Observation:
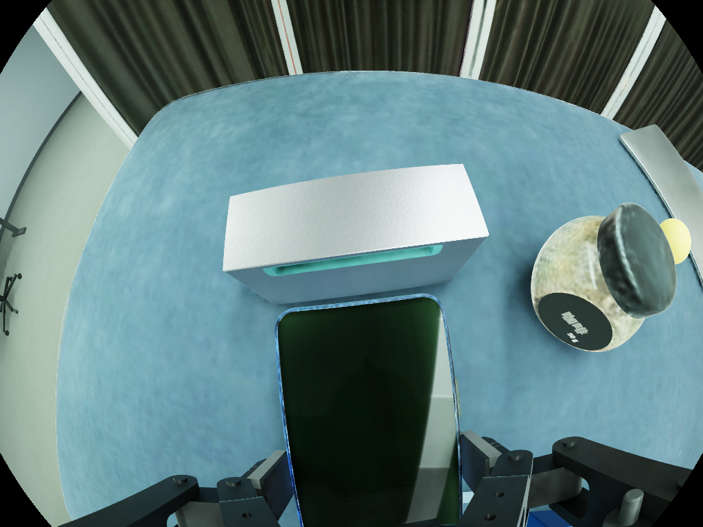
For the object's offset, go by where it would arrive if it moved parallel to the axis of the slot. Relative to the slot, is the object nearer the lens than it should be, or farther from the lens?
Nearer
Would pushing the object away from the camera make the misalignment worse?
No
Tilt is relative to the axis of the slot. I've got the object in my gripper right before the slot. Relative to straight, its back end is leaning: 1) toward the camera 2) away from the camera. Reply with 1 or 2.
2
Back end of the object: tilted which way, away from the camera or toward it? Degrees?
Away from the camera, 2°
